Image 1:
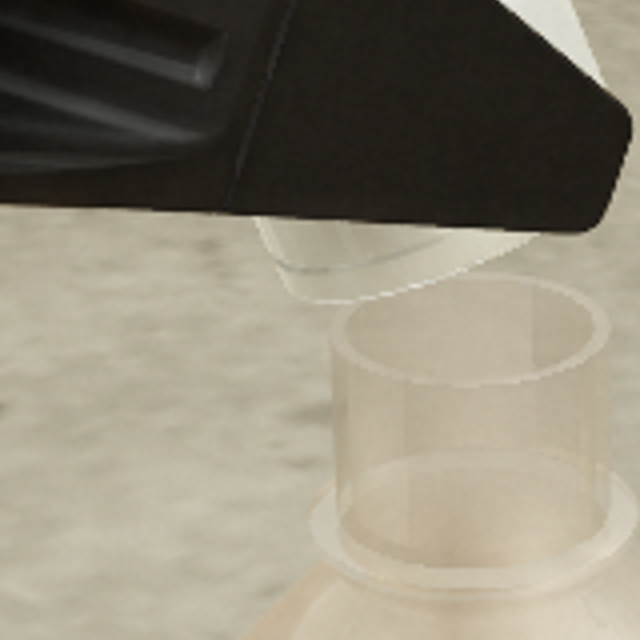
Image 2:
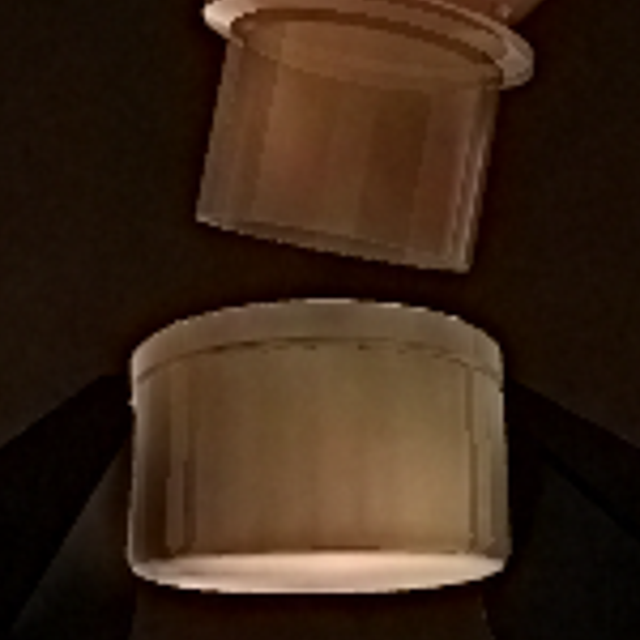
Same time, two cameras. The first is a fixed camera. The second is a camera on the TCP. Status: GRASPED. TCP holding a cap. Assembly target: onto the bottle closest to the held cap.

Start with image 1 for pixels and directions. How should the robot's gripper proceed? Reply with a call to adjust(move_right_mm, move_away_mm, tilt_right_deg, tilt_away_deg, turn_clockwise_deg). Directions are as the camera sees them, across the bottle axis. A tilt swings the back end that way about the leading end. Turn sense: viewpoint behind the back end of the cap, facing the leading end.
adjust(0.8, -0.3, 21, -5, 0)
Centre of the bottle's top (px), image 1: [470, 326]
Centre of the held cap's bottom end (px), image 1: [458, 216]
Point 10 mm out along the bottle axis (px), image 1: [467, 221]
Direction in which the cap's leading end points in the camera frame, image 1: [0.35, 0.85, 0.39]
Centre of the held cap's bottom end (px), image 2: [316, 361]
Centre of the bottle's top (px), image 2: [332, 244]
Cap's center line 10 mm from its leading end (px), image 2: [318, 472]
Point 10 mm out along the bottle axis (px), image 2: [311, 355]
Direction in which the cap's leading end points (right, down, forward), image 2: [0.02, -0.96, 0.27]
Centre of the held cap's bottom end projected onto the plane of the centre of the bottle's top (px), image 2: [338, 244]
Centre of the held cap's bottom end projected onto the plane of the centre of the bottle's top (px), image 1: [461, 325]

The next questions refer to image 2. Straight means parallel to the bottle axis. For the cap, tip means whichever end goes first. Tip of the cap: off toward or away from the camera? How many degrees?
Away, 18.8°

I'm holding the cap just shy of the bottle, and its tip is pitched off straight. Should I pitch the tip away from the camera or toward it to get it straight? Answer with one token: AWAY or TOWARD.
TOWARD
